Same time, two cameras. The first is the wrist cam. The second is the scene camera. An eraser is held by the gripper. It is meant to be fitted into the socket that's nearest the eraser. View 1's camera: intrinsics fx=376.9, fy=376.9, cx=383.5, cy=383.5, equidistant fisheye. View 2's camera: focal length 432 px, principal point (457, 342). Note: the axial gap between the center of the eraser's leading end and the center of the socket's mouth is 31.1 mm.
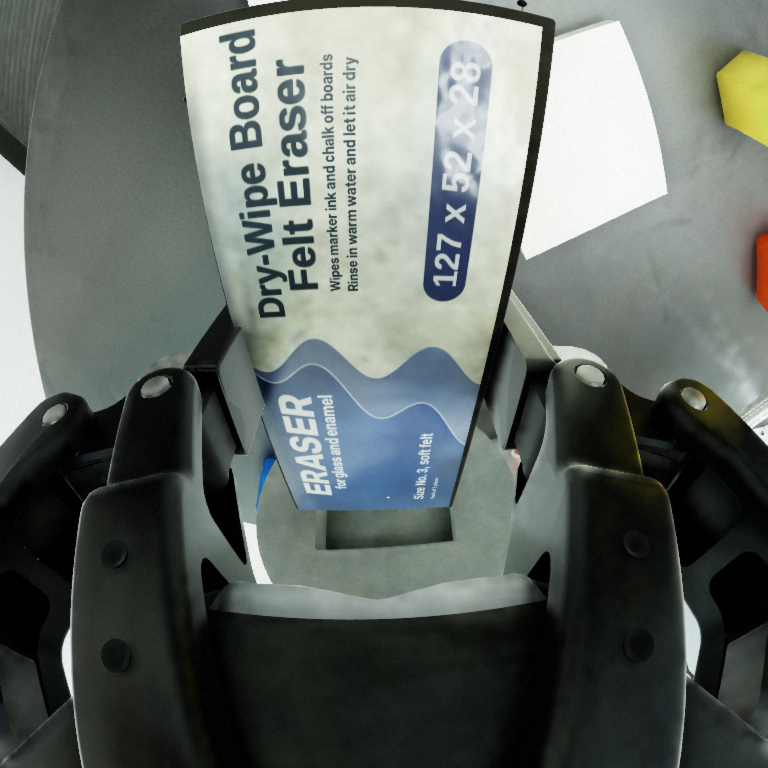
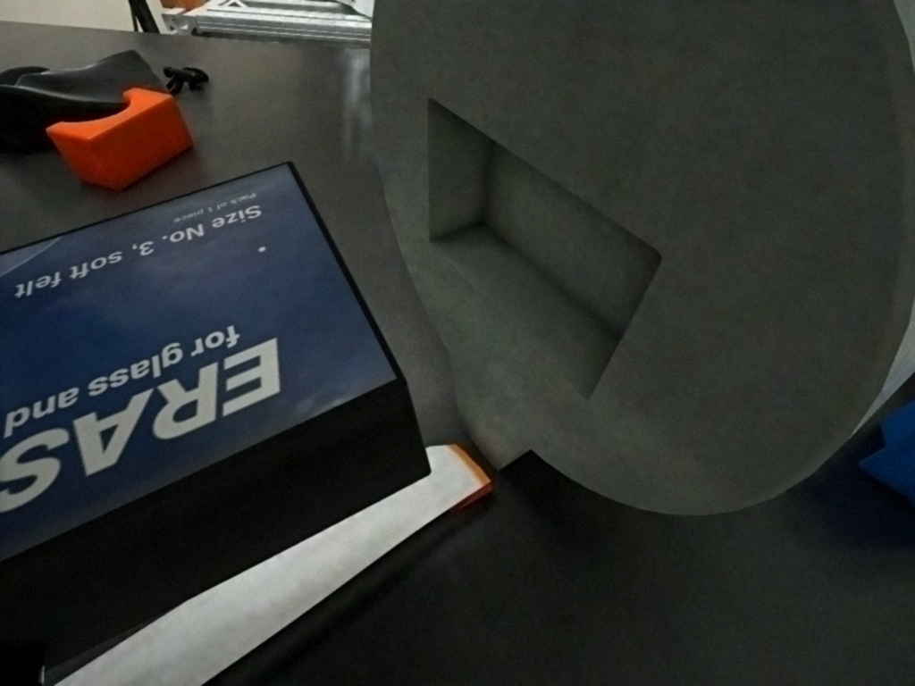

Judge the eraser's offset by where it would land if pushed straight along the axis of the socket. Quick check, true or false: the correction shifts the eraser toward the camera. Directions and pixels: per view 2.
True
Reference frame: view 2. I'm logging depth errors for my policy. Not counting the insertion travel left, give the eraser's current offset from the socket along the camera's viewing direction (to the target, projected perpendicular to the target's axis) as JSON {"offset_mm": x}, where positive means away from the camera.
{"offset_mm": 1}
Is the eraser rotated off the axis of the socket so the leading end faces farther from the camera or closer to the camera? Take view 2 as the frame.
closer
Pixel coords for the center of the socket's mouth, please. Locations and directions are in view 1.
(383, 506)
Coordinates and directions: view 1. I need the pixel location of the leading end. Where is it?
(374, 473)
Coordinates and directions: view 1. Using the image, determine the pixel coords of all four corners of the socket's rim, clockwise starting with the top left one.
(318, 473), (447, 462), (457, 540), (314, 550)
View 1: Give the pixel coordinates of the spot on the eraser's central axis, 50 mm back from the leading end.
(372, 366)
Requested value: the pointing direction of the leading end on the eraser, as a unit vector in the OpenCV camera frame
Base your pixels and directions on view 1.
[-0.01, 0.71, 0.71]
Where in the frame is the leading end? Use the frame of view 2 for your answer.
(360, 310)
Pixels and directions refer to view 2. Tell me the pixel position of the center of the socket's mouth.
(506, 246)
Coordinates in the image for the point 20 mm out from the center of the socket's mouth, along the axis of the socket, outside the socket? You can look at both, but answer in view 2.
(417, 283)
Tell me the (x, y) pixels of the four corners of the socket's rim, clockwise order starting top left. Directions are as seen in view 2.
(426, 93), (664, 255), (589, 403), (429, 242)
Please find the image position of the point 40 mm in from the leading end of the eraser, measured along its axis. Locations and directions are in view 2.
(104, 413)
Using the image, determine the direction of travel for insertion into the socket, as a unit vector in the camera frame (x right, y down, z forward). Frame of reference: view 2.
[0.83, -0.41, 0.38]
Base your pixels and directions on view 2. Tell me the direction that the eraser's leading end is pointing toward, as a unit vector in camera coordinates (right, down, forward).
[0.89, -0.39, 0.23]
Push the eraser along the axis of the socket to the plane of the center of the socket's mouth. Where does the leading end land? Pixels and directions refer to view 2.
(505, 249)
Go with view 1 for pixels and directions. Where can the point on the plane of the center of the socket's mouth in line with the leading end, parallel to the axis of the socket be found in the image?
(384, 504)
